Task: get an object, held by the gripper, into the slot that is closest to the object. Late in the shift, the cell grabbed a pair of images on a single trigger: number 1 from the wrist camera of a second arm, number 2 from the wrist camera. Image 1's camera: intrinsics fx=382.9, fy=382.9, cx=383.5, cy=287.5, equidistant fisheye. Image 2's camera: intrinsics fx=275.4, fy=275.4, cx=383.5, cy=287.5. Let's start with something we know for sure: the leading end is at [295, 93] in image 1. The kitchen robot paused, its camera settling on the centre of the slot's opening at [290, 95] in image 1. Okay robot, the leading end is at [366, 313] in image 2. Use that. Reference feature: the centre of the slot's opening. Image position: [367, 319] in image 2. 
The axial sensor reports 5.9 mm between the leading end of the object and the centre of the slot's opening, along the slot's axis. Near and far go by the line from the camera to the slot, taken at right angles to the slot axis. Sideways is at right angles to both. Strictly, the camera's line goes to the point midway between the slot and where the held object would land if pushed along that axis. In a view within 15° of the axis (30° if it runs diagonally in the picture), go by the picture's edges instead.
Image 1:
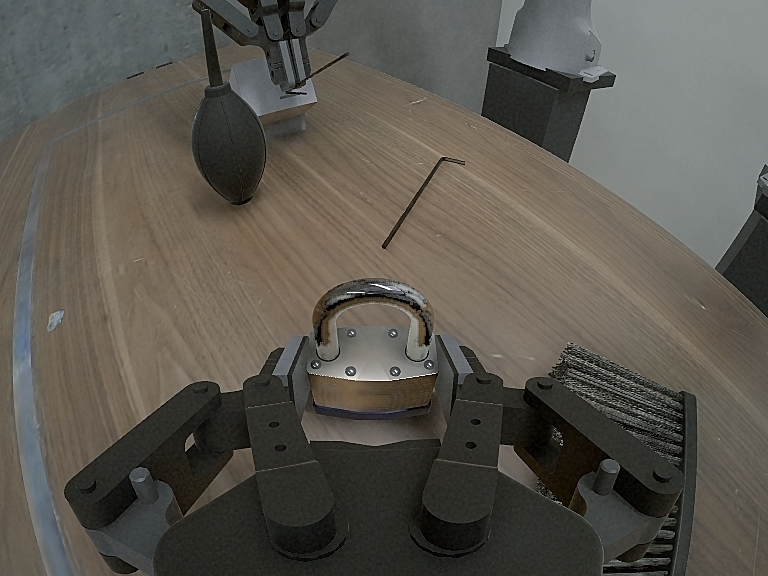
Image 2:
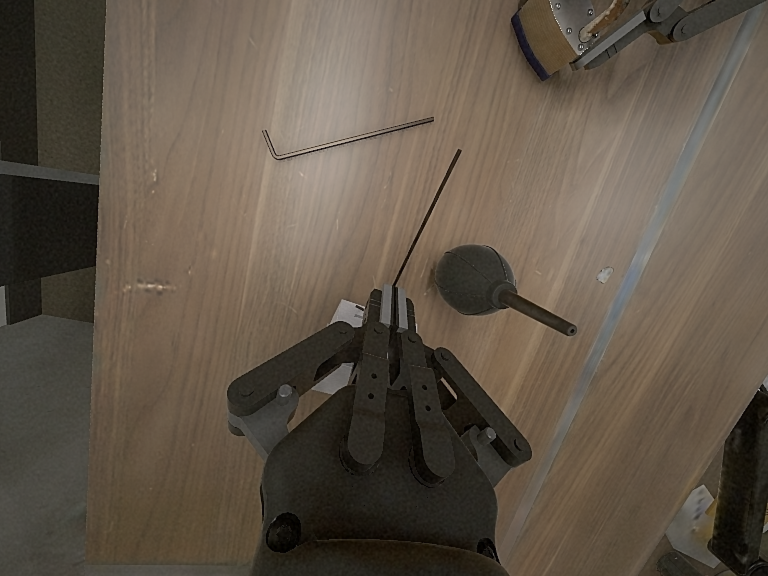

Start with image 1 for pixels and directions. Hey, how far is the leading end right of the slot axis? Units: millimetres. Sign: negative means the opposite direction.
2.7
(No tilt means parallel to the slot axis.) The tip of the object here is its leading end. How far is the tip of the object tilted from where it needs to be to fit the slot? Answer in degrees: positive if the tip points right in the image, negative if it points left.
-6°
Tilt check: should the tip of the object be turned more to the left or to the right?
right
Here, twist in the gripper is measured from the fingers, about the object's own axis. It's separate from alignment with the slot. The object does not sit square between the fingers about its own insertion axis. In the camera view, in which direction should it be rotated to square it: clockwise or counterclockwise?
Counterclockwise
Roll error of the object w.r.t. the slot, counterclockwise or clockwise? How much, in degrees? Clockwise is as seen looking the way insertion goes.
Clockwise, 15 deg
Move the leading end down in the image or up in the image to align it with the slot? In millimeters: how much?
Down, 0.3 mm
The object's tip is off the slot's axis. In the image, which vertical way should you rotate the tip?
Down
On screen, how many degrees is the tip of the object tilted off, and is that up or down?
4°, up
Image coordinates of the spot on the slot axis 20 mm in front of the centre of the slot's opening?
[296, 88]
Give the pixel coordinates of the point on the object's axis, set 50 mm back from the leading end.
[317, 80]
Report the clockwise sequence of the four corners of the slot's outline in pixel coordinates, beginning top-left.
[279, 96], [301, 91], [301, 94], [280, 99]
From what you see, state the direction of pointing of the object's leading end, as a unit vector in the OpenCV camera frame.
[-0.52, -0.26, 0.81]
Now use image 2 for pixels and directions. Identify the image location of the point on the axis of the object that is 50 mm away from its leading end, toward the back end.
[390, 258]
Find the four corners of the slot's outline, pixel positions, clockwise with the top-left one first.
[354, 313], [379, 321], [379, 324], [354, 316]
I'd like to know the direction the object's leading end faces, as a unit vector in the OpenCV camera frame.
[-0.33, 0.71, 0.62]
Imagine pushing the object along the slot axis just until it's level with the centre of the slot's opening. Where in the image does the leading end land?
[364, 317]
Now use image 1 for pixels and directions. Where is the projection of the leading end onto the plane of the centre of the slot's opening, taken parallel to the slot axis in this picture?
[293, 95]
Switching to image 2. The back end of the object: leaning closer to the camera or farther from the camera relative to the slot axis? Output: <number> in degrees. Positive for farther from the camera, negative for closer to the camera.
4
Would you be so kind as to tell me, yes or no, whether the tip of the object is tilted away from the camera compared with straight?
No
